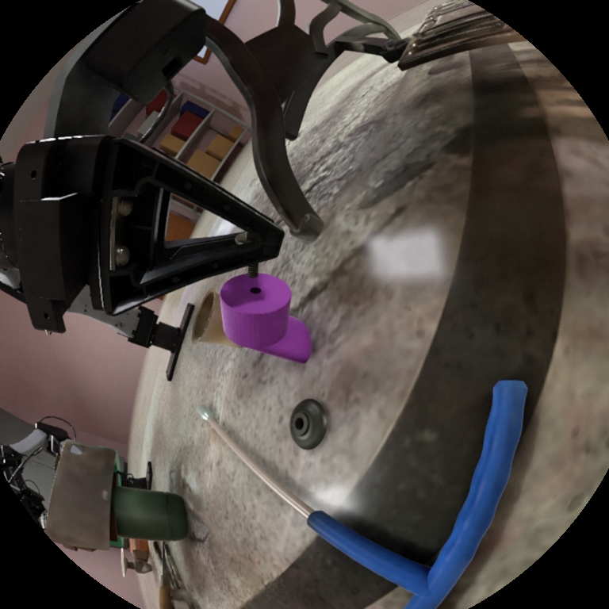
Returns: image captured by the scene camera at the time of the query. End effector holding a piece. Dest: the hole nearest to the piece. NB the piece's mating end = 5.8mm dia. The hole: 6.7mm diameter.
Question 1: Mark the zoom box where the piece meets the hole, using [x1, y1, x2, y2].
[200, 230, 300, 330]
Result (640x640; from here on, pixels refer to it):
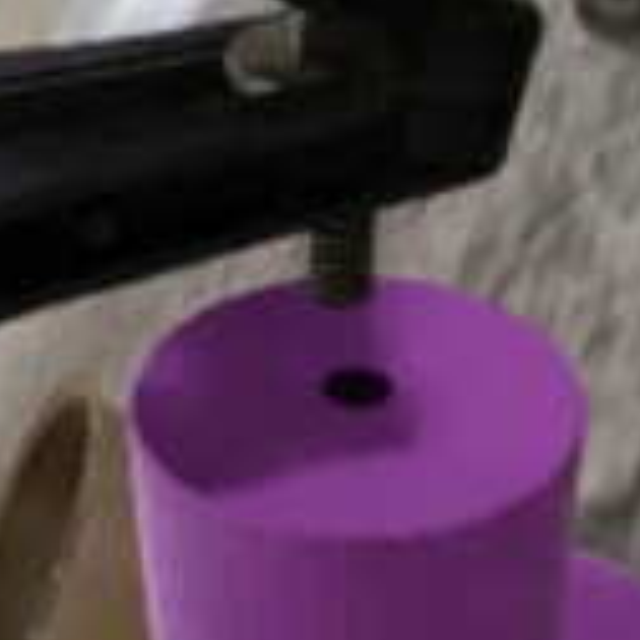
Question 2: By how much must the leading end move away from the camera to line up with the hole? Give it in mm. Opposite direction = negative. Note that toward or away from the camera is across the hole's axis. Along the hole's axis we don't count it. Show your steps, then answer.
Leading end at (340, 298), hole at (357, 387)
Gap along the axis ≈ 10.3 mm
Pushed straight in, it lands at (339, 398)
Its miss has a component of 10.8 px towards the camera
Scale that way ≈ 6.26 px/mm
Offset = 10.8 / 6.26 = 1.7 mm
So: +1.7
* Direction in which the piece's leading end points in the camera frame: [-0.15, 0.80, 0.59]
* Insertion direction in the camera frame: [-0.13, 0.80, 0.59]
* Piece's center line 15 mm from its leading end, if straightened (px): (343, 138)
